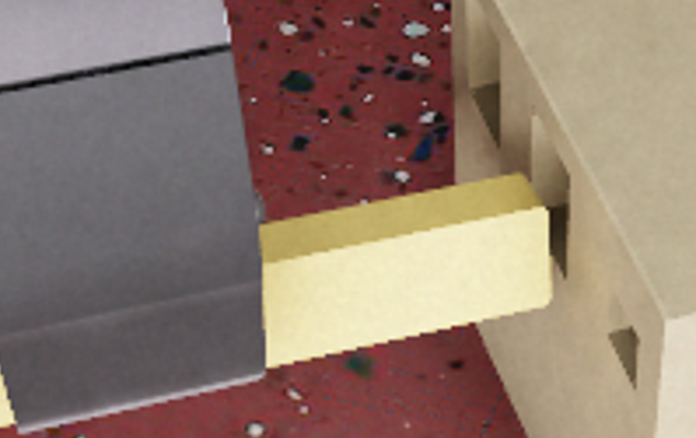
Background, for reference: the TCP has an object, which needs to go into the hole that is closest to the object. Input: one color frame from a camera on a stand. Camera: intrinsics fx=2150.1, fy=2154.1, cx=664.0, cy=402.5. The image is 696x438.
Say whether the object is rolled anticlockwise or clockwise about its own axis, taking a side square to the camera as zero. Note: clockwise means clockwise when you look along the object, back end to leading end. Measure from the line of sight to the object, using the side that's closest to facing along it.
clockwise
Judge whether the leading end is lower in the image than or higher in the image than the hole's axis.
lower
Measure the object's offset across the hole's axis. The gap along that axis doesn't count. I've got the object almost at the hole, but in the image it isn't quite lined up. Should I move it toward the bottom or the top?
top
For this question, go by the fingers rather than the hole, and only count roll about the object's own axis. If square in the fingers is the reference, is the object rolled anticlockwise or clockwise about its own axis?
anticlockwise
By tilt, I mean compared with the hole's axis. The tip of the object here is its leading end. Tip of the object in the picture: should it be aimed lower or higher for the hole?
higher
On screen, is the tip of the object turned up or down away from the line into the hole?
down
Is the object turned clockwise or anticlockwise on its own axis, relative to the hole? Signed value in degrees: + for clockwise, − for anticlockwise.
-14
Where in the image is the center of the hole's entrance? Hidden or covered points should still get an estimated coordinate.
(549, 194)
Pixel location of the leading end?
(538, 238)
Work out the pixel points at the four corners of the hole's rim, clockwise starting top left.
(531, 102), (570, 176), (566, 283), (530, 211)
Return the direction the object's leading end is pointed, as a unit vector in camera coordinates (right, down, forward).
[0.93, -0.22, 0.30]
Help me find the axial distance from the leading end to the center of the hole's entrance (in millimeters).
2.8 mm
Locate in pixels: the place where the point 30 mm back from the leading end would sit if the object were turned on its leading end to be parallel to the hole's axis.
(302, 299)
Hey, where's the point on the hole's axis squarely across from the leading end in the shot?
(527, 200)
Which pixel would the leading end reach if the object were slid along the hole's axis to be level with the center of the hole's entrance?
(559, 232)
